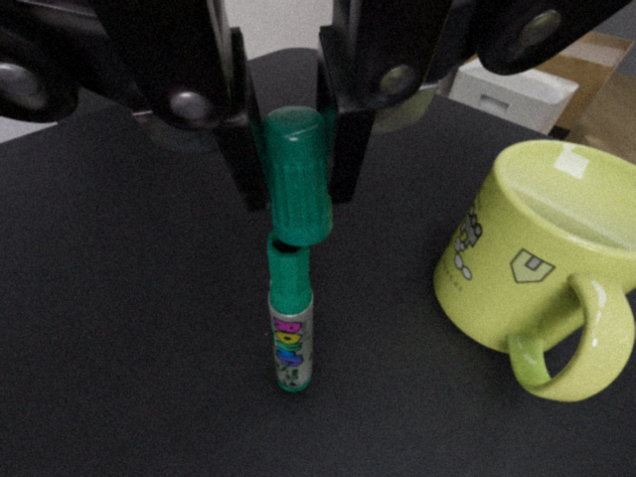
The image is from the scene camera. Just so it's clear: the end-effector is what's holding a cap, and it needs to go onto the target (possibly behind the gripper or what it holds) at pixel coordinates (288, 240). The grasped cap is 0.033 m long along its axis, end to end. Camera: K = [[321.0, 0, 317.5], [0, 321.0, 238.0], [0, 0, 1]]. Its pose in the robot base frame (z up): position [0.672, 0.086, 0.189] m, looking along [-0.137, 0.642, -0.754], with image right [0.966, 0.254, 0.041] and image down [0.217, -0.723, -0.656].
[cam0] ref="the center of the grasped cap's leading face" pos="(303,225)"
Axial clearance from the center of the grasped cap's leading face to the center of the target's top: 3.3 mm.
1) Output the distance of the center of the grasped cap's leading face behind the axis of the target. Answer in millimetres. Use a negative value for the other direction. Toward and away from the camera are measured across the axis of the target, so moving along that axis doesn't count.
3

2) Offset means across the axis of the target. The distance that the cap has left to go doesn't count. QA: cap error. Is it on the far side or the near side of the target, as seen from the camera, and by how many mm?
Far side, 3 mm

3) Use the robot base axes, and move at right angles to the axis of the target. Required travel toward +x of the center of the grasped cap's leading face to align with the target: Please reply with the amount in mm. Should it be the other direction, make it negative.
-3
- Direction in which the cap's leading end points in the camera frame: [0.03, 0.70, 0.71]

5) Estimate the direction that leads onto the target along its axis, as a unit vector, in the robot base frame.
[0.00, 0.00, -1.00]
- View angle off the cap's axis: 47°
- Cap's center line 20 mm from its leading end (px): (298,166)

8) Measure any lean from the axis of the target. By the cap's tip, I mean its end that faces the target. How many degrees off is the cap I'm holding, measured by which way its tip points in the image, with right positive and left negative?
4°

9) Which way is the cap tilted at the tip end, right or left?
Right

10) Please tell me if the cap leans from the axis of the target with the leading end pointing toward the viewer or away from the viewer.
Toward

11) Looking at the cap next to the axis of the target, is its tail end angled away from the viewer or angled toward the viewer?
Away
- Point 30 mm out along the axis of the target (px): (284,153)
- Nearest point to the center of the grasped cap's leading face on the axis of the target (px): (288,233)

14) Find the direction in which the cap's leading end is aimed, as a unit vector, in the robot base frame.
[0.09, -0.04, -1.00]
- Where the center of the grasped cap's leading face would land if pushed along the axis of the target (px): (303,232)
